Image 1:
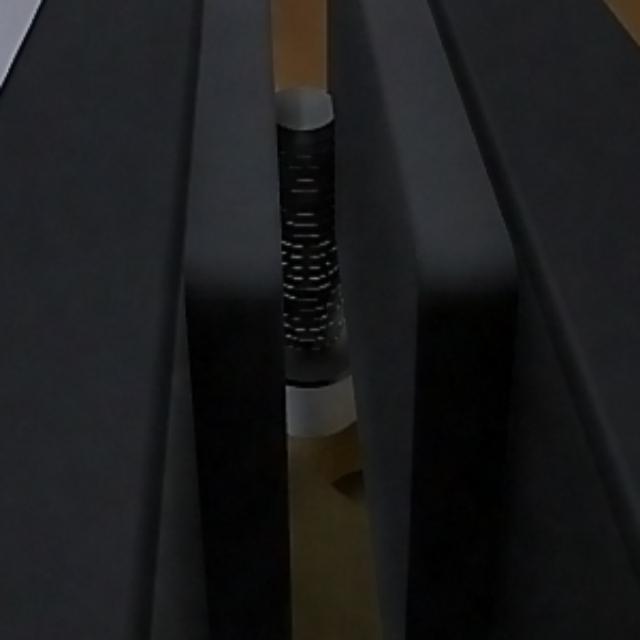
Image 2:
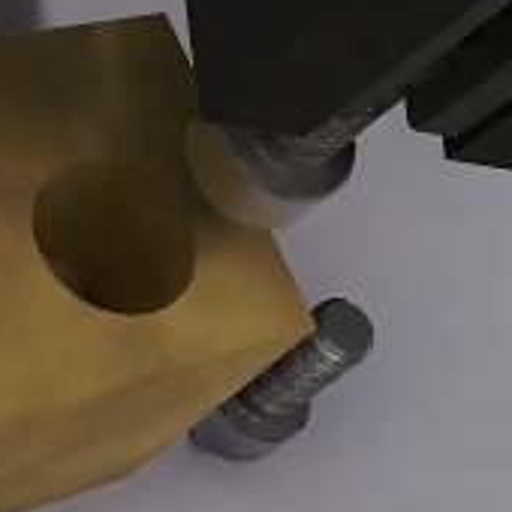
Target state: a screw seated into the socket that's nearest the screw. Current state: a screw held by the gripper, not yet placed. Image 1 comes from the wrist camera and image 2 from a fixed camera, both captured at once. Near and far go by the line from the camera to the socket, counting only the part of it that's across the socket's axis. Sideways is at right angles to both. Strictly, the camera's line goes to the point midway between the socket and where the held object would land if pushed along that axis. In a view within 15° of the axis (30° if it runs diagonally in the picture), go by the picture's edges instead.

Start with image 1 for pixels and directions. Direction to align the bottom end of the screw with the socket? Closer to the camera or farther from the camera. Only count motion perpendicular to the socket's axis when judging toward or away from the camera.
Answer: Farther

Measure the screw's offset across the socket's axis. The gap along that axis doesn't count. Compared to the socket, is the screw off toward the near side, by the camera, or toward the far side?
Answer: Toward the near side, 2.4 mm.

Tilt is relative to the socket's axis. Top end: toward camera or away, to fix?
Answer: toward

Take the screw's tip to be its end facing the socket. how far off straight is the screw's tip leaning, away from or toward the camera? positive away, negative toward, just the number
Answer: -4°
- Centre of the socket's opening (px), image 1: [376, 430]
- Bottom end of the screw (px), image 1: [306, 381]
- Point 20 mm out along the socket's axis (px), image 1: [378, 262]
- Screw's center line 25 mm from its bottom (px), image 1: [302, 118]
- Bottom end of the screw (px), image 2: [249, 164]
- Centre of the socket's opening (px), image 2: [116, 236]
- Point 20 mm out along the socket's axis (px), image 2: [248, 103]
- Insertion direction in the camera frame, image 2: [-0.63, 0.33, 0.70]
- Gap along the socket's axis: 9.4 mm
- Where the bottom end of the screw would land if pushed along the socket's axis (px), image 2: [189, 221]
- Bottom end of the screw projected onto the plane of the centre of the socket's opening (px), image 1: [309, 455]

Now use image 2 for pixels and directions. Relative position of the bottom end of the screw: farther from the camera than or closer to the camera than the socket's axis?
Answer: Farther

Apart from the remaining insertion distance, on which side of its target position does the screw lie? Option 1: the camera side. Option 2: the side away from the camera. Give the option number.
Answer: 2
